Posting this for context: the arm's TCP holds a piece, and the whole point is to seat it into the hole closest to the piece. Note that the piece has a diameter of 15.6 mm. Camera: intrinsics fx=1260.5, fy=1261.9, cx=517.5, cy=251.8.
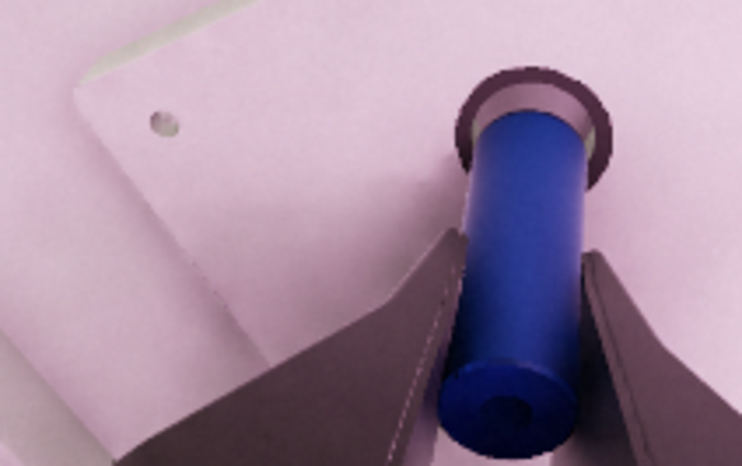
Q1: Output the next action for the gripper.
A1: Tilt the piece's back end 4.2° closer to the camera, pivoting on its leading end. Shift the piece 2 mm closer to the camera. Then push it straight in.
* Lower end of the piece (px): (530, 155)
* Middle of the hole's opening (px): (532, 138)
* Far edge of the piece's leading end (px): (525, 201)
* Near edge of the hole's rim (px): (538, 82)
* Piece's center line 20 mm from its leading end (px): (522, 246)
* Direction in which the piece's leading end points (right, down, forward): [0.06, -0.62, 0.78]
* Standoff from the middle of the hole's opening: 2 mm
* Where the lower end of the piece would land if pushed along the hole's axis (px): (531, 149)
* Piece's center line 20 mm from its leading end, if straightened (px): (522, 236)
